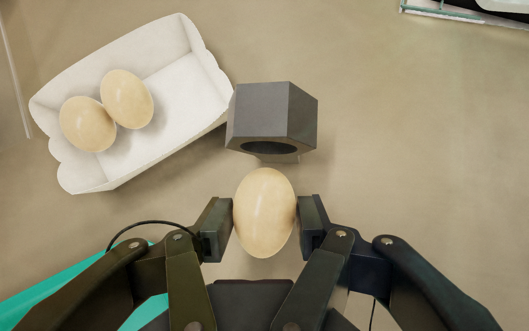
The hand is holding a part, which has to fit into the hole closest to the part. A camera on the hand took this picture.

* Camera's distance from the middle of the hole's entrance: 17.3 cm
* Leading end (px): (267,168)
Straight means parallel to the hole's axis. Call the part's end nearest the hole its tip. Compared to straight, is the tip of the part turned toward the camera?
No
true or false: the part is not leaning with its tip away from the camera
false
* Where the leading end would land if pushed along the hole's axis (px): (268,148)
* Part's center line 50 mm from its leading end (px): (261,242)
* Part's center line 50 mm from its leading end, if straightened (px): (263,241)
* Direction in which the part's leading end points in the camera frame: [0.08, -0.96, 0.26]
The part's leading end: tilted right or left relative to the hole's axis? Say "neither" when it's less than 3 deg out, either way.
neither
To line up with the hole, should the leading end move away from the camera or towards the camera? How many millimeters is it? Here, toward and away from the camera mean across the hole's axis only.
Hard to tell from this view: somewhere between 9.0 mm towards and 5.0 mm away. A closer look or another angle would help.
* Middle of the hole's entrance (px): (268,148)
